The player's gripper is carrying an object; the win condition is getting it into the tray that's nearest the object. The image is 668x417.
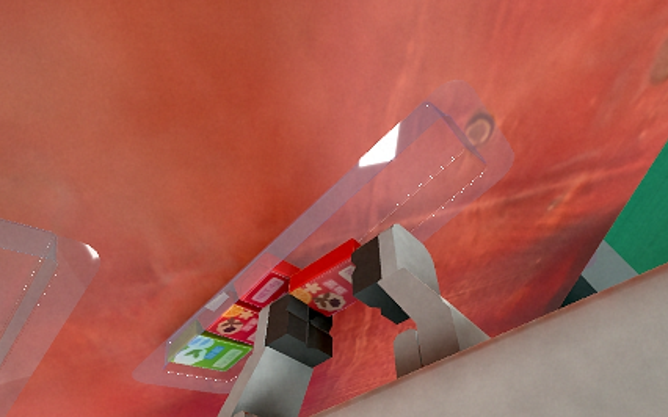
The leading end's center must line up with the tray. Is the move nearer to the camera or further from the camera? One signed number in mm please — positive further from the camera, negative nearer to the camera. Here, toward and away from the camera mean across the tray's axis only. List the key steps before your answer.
Leading end at [338, 270], tray at [316, 274]
Gap along the axis ≈ 6.2 mm
Pushed straight in, it lands at [332, 256]
Its miss has a component of 10.9 px nearer to the camera
Scale that way ≈ 2.0 px/mm
Offset = 10.9 / 2.0 = 5.4 mm
Answer: 5.4
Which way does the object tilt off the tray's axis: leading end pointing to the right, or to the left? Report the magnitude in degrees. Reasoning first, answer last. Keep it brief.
Leading end at [338, 270]
10 mm back along its center line: [338, 297]
If it were straight, that would be at [349, 296]
The difference has a component of 10.6 px to the left
At about 3.54 px/mm, that's 10.6 / 3.54 = 3.0 mm
Its rear end leans asin(3.0 / 10) = 17° that way, so its leading end points to the right
Answer: Right, 17°
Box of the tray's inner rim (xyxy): [160, 111, 489, 382]
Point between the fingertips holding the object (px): [340, 275]
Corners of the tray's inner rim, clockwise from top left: [160, 370], [446, 111], [489, 167], [230, 382]
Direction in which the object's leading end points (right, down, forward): [-0.02, -0.70, 0.72]
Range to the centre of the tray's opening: 13.6 cm
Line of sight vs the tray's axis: 52°
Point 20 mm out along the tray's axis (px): [336, 325]
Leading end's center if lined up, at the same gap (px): [322, 289]
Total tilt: 18°
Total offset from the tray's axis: 8.7 mm
